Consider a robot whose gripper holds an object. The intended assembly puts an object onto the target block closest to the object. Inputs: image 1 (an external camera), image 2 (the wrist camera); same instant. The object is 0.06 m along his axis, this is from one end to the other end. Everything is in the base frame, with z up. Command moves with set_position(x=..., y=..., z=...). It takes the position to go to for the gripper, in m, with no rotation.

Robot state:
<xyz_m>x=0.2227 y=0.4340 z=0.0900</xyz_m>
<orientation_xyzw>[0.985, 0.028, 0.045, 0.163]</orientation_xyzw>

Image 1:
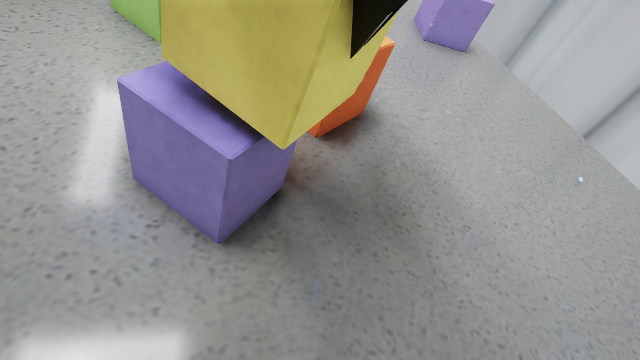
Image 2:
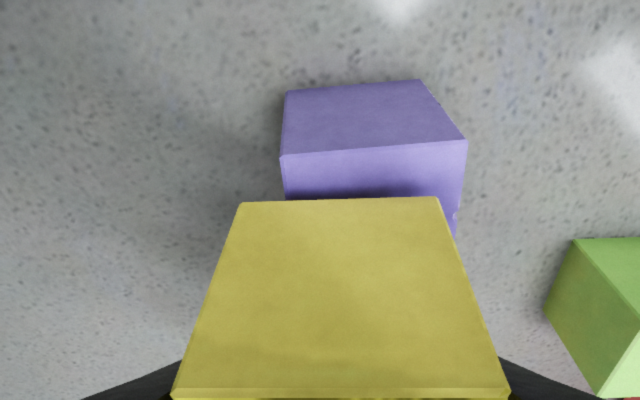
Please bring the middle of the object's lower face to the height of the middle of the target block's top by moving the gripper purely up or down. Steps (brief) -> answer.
Now at x=0.2227 y=0.4340 z=0.0900
Move by x=0.0000 y=0.0000 z=-0.0088
x: 0.2227 + 0.0000 = 0.2227
y: 0.4340 + 0.0000 = 0.4340
z: 0.0900 - 0.0088 = 0.0812
Answer: set_position(x=0.2227, y=0.4340, z=0.0812)
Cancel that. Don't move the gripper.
set_position(x=0.2227, y=0.4340, z=0.0900)
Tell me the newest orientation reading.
[0.985, 0.028, 0.045, 0.163]
